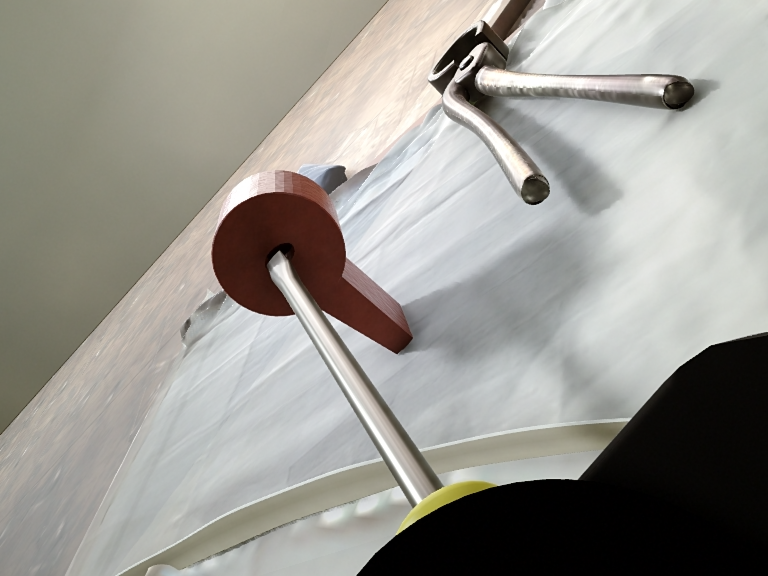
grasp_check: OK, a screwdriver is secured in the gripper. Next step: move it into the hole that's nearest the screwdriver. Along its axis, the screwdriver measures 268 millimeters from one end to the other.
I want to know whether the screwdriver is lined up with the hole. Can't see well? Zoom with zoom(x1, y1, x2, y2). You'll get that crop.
zoom(240, 220, 340, 320)
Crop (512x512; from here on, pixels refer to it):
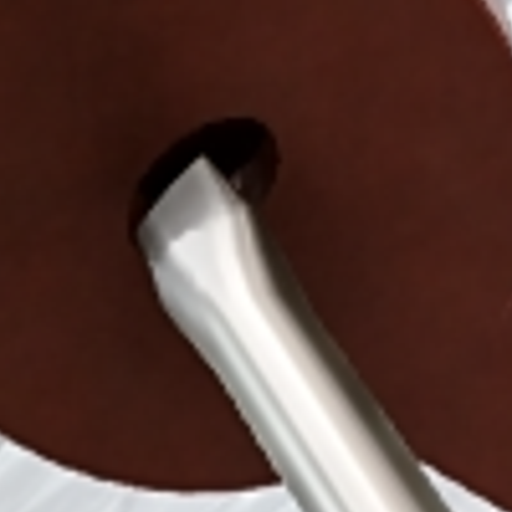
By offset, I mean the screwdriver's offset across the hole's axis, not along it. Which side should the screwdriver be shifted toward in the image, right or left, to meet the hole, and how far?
Right, 2 mm
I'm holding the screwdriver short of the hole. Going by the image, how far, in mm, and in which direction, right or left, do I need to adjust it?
2 mm, right
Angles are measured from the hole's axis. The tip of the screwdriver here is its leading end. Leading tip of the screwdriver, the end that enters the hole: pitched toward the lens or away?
Away
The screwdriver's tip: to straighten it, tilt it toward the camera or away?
Toward, by 2°.
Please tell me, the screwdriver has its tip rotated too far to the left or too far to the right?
Too far to the left.
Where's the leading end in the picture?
[171, 196]
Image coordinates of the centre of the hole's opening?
[203, 190]
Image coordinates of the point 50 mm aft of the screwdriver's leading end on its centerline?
[345, 465]
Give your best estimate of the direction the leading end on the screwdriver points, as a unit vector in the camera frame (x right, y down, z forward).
[-0.35, -0.36, 0.86]
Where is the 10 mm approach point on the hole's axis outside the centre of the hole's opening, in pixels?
[203, 240]
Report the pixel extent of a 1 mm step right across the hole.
13.8
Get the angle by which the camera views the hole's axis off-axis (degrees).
21°
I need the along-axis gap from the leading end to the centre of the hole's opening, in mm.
2 mm
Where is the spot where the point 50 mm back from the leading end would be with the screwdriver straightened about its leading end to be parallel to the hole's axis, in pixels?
[166, 495]
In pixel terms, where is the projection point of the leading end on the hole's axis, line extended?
[203, 198]
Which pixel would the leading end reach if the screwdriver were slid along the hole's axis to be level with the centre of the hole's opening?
[171, 188]
